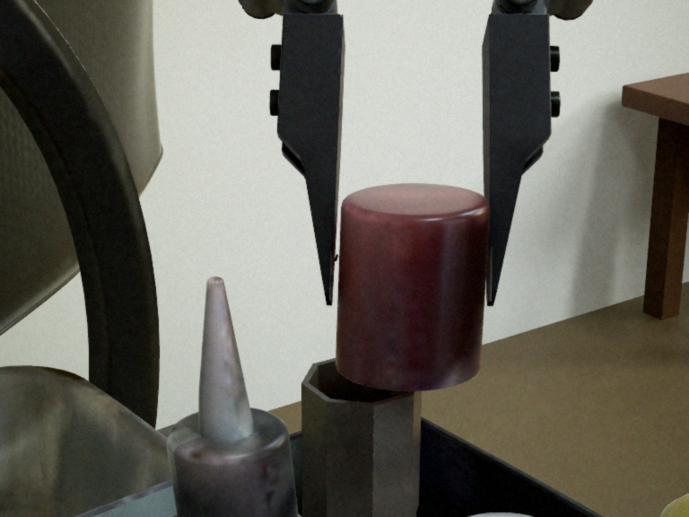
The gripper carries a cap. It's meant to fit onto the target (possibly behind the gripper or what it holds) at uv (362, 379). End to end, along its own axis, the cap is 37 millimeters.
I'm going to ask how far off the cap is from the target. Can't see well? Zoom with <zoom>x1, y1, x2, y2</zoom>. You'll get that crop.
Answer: <zoom>240, 120, 590, 470</zoom>
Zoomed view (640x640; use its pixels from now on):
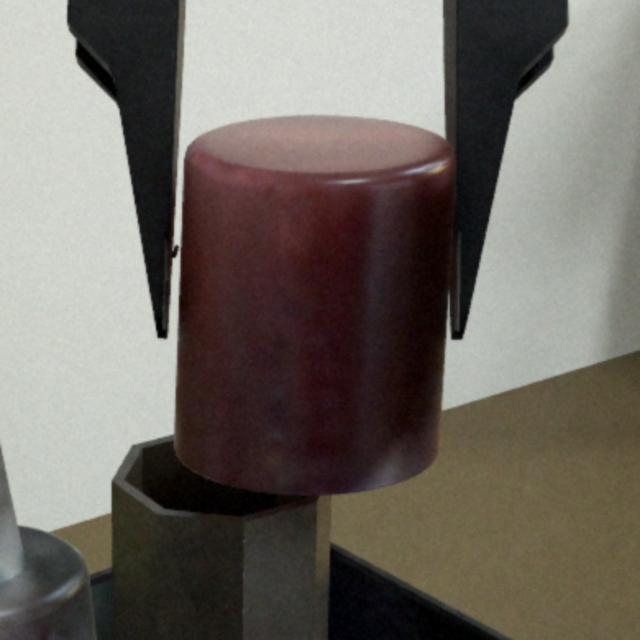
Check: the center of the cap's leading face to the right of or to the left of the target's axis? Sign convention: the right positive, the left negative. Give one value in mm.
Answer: 10
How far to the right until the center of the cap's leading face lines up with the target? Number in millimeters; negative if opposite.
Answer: -10
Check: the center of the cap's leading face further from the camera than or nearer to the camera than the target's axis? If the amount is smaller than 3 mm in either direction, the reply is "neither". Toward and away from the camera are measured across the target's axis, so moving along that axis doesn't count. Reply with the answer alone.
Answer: nearer
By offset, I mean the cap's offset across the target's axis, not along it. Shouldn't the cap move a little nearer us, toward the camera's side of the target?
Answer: No
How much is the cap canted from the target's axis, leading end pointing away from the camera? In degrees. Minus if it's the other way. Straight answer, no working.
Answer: -5
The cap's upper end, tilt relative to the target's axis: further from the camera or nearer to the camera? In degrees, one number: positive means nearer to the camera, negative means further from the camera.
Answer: -5
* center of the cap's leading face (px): (306, 449)
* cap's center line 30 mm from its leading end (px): (311, 200)
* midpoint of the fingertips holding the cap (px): (313, 334)
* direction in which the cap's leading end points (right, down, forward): [-0.01, 0.96, 0.27]
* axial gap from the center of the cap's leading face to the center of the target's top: 6 mm
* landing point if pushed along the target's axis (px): (305, 495)
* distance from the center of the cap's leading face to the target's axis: 11 mm
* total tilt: 5 degrees
